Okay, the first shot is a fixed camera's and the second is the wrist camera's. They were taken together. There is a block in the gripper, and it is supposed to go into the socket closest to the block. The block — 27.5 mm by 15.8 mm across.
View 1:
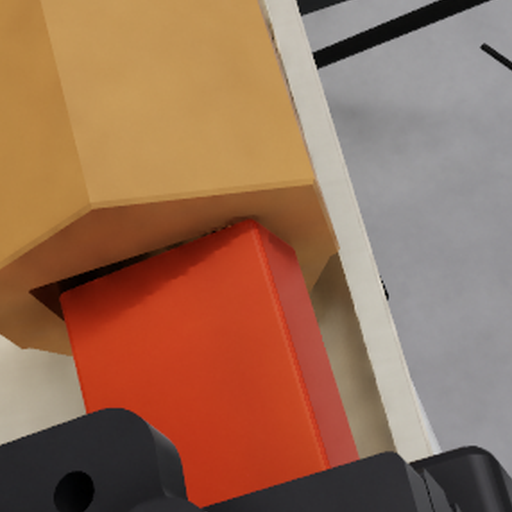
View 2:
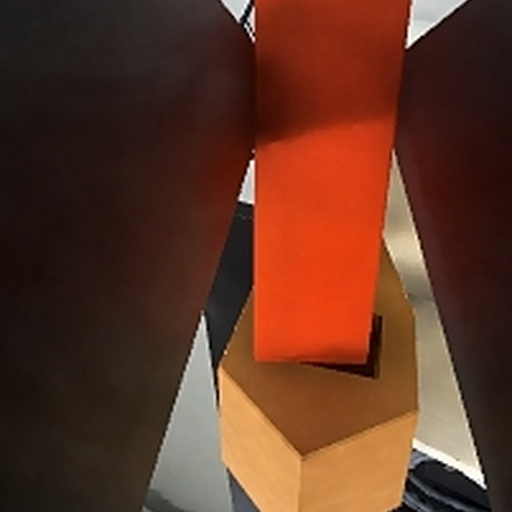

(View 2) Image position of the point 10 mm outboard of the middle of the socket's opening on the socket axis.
(327, 305)
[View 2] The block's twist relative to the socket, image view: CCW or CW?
CCW
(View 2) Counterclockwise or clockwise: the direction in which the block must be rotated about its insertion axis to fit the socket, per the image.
clockwise
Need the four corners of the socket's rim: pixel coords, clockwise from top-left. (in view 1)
(26, 290), (247, 220), (270, 261), (68, 324)
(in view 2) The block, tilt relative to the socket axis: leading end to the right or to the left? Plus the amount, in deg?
0°
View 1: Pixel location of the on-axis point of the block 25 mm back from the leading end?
(226, 455)
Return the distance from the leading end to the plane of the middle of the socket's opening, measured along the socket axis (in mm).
1 mm
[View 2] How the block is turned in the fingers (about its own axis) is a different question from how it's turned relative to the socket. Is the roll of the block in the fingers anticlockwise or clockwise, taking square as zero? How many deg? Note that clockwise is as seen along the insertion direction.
0°
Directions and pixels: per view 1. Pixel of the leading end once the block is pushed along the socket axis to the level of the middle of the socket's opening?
(175, 265)
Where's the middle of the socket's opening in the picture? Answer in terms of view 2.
(325, 333)
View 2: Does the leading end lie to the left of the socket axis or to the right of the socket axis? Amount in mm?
Left, 4 mm
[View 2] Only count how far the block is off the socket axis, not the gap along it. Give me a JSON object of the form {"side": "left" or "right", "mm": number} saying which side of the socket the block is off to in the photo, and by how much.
{"side": "left", "mm": 4}
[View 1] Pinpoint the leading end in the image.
(176, 269)
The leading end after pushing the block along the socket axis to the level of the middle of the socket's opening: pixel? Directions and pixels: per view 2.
(311, 335)
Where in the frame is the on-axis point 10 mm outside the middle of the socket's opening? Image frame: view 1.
(169, 347)
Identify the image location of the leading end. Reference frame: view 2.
(311, 333)
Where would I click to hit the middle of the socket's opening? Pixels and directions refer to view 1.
(151, 275)
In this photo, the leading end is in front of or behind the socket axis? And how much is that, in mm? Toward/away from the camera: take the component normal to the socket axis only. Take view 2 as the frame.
In front, 1 mm
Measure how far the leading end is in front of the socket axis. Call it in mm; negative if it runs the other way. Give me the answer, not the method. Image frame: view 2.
1
